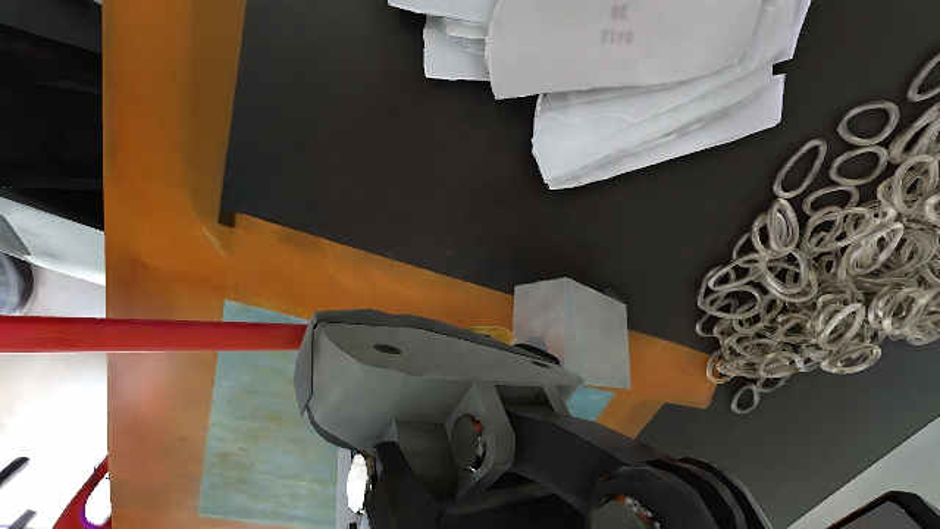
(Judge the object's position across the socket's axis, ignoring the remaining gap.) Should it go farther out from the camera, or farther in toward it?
Farther in toward the camera, 3.9 mm.

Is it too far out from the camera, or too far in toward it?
Too far out from the camera, 3.9 mm.

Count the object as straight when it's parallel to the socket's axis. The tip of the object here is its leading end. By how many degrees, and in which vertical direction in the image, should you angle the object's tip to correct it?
8° down

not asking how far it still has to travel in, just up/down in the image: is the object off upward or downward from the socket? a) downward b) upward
b

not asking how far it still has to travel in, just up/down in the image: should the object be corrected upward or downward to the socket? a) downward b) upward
a

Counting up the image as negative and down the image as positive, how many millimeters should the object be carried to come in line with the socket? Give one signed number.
+3.8 mm

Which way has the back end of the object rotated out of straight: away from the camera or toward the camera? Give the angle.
Toward the camera, 2°
